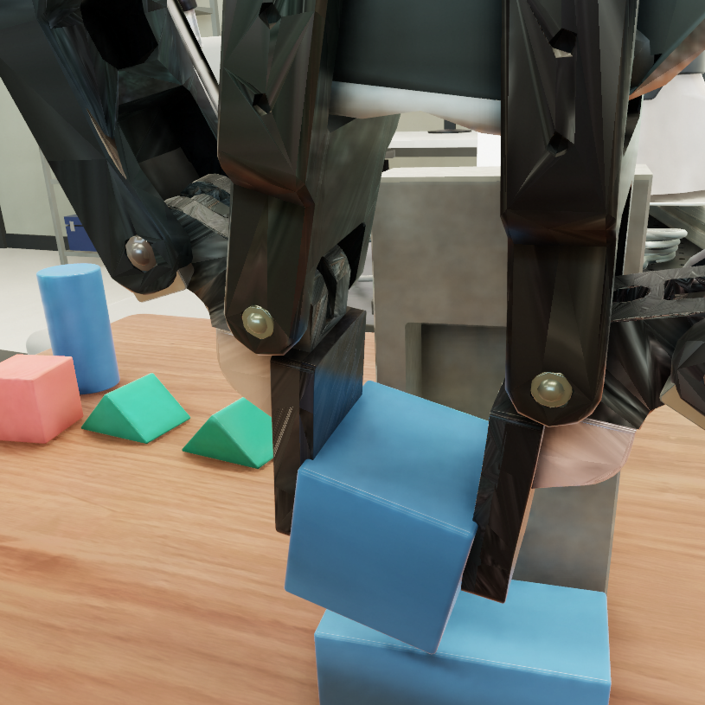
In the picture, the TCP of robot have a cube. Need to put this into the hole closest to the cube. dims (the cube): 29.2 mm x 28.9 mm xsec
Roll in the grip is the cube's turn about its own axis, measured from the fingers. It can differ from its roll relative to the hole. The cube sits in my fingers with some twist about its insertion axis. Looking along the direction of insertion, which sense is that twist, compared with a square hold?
Clockwise

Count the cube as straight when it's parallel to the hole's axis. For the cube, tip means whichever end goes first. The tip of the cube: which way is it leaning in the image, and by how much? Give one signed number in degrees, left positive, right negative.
-3°

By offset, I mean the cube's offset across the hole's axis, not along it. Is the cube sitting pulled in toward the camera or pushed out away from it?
Pushed out away from the camera, 1.7 mm.

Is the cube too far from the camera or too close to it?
Too far from the camera, by 1.7 mm.

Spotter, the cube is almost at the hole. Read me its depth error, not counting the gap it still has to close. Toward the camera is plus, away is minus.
-1.7 mm

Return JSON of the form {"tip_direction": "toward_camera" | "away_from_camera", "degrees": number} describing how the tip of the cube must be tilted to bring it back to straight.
{"tip_direction": "away_from_camera", "degrees": 10}

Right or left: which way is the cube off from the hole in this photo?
It's off to the left.

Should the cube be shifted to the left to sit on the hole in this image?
No

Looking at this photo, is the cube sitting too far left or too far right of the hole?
It's sitting too far left.

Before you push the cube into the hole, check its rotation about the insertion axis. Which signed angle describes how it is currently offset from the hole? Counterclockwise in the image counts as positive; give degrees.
-14°
